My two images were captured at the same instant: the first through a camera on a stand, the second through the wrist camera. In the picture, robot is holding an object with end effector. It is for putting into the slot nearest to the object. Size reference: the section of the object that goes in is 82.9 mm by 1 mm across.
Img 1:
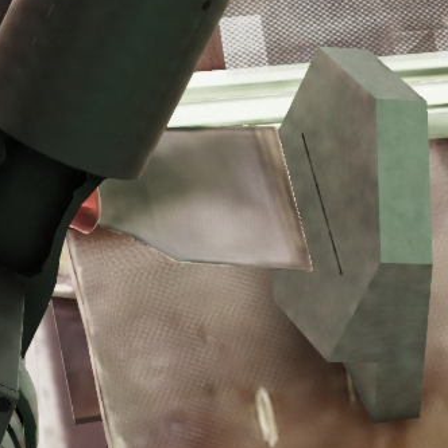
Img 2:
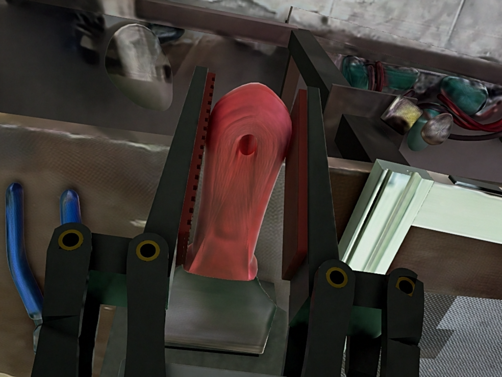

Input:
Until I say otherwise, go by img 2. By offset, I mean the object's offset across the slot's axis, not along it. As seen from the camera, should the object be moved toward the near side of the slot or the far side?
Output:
far
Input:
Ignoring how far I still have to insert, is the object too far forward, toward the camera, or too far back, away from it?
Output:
It's too far forward.
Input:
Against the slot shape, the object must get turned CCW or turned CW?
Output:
CCW
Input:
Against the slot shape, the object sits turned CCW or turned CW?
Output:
CW
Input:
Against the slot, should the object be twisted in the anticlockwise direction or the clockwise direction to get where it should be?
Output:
anticlockwise
